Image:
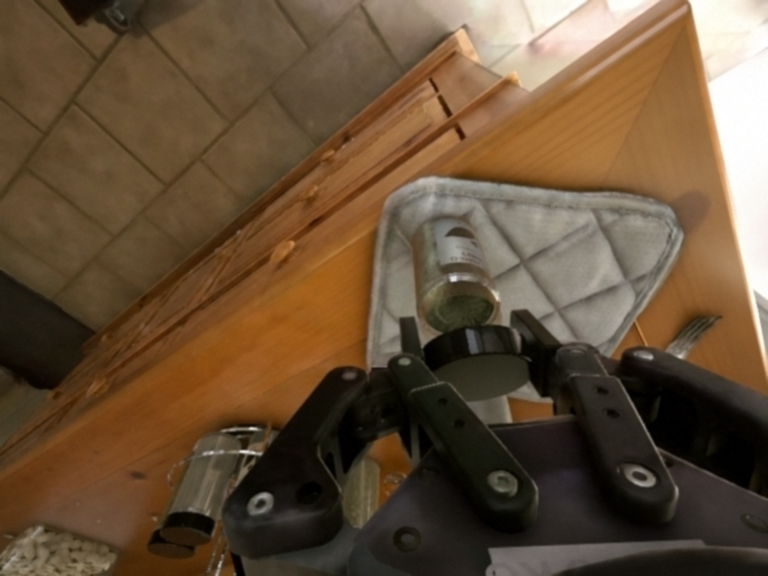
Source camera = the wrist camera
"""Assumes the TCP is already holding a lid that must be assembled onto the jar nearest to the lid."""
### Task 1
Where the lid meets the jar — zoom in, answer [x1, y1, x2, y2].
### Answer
[360, 230, 580, 450]
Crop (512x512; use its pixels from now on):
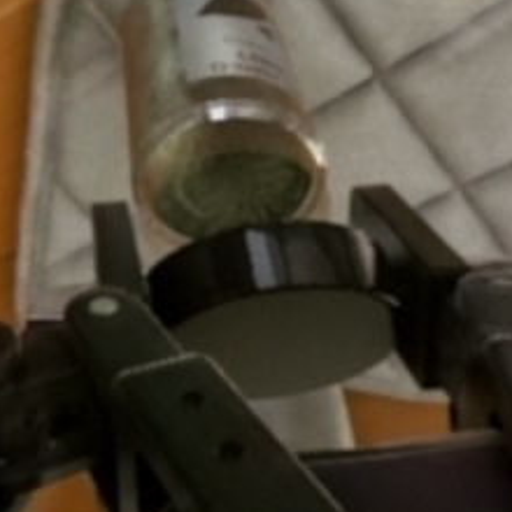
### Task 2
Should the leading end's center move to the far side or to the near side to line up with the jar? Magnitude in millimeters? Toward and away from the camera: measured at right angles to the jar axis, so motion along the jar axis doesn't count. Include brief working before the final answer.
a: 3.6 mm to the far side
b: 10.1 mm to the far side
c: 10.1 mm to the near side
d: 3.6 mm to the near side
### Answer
Leading end at (259,287), jar at (235,221)
Gap along the axis ≈ 29.1 mm
Pushed straight on, it lands at (236,184)
Its miss has a component of 35.9 px to the near side
Scale that way ≈ 3.55 px/mm
Offset = 35.9 / 3.55 = 10.1 mm
Final answer: b
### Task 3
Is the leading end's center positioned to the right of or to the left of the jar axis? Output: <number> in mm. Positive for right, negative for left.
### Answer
1.7
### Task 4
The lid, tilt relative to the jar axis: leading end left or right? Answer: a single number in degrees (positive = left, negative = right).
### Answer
0
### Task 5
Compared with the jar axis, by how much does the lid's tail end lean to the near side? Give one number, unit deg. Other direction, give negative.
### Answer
-15
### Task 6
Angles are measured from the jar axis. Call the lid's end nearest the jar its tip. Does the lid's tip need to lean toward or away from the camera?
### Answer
It needs to lean away from the camera.
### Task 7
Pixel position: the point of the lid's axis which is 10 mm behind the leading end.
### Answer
(271,339)
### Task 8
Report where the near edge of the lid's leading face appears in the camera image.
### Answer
(246,222)
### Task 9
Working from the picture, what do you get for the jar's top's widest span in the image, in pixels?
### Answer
192 px
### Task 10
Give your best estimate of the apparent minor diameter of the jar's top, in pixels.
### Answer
139 px
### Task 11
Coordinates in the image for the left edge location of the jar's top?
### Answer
(143,238)
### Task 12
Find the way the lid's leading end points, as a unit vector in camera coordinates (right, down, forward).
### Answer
[-0.05, -0.77, 0.63]
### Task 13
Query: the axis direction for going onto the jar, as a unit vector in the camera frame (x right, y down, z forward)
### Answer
[0.03, -0.59, 0.80]
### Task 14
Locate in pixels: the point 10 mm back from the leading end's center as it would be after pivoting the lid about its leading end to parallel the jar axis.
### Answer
(268,331)
